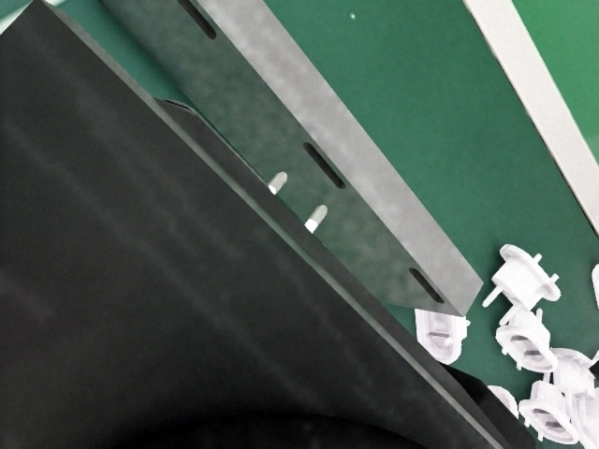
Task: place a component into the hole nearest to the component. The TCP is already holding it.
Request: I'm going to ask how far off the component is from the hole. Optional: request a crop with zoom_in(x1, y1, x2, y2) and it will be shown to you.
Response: zoom_in(270, 70, 430, 230)
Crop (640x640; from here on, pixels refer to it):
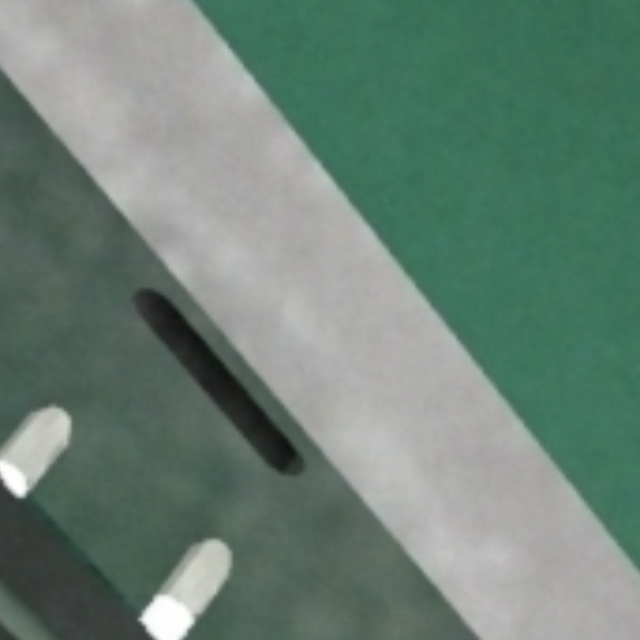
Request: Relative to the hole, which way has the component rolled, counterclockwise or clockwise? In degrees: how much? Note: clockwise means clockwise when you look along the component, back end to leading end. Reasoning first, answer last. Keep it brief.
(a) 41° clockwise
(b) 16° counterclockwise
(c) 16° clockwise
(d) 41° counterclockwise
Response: Across its leading end, its midline runs from x=44, y=403 to x=235, y=560
Matched to the hole, that would run from x=58, y=393 to x=219, y=567
So it's rolled about 16° counterclockwise
=> b
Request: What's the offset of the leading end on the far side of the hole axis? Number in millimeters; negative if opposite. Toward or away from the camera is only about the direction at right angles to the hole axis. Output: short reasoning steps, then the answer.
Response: Leading end at x=140, y=482, hole at x=220, y=384
Gap along the axis ≈ 15.9 mm
Pushed straight in, it lands at x=246, y=356
Its miss has a component of 38.5 px to the near side
Scale that way ≈ 5.55 px/mm
Offset = 38.5 / 5.55 = 6.9 mm
=> -6.9
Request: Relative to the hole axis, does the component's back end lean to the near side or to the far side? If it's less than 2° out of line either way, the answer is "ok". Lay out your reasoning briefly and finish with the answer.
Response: Leading end at x=140, y=482
10 mm back along its center line: x=73, y=567
If it were straight, that would be at x=69, y=566
The difference has a component of 2.0 px to the near side
At about 4.4 px/mm, that's 2.0 / 4.4 = 0.5 mm
Its back end leans asin(0.5 / 10) = 3° that way, so its leading end points to the far side
=> near side
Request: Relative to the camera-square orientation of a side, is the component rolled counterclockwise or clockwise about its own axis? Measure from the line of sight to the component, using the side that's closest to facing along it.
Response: clockwise
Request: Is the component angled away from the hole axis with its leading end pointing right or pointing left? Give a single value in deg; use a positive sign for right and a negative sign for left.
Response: -2
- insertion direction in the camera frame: [0.59, -0.72, 0.36]
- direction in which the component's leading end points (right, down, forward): [0.55, -0.73, 0.40]
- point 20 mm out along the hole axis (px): x=89, y=539
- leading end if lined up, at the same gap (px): x=117, y=505
